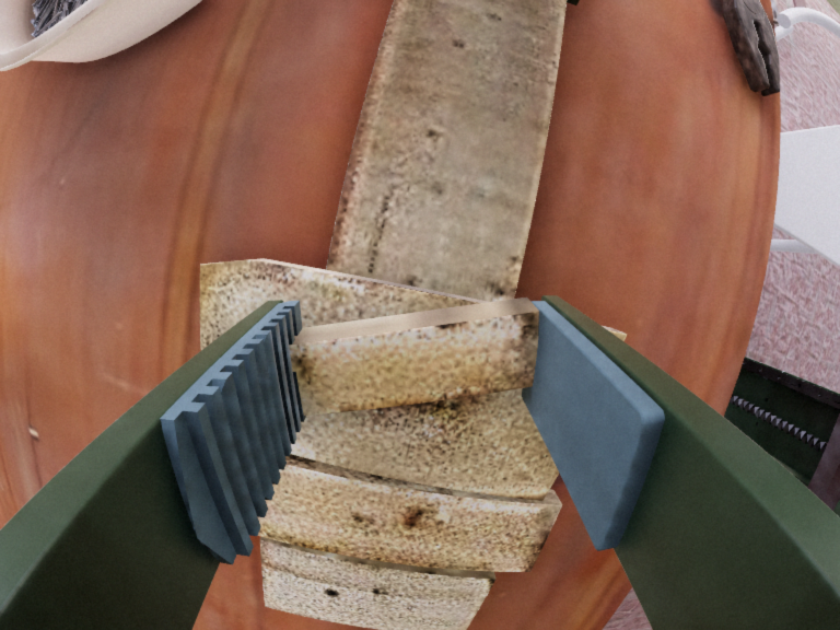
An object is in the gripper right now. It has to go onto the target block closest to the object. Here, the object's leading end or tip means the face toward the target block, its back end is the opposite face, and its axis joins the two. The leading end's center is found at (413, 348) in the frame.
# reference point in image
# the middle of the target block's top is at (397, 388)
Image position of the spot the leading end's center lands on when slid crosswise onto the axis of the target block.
(396, 397)
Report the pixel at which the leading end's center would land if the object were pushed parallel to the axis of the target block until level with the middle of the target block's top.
(413, 342)
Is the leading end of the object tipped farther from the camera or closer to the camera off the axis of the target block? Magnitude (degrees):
closer, 11 degrees
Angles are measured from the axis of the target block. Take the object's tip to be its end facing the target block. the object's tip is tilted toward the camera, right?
yes
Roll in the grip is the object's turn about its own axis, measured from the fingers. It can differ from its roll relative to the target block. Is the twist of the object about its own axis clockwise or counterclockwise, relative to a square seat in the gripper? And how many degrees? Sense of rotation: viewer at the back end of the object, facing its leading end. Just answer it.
counterclockwise, 7 degrees
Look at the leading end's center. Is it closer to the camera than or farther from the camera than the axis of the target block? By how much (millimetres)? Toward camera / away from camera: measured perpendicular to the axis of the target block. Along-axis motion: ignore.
closer, 11.1 mm
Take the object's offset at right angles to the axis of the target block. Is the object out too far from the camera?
No
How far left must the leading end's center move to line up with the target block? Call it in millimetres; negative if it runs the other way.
3.3
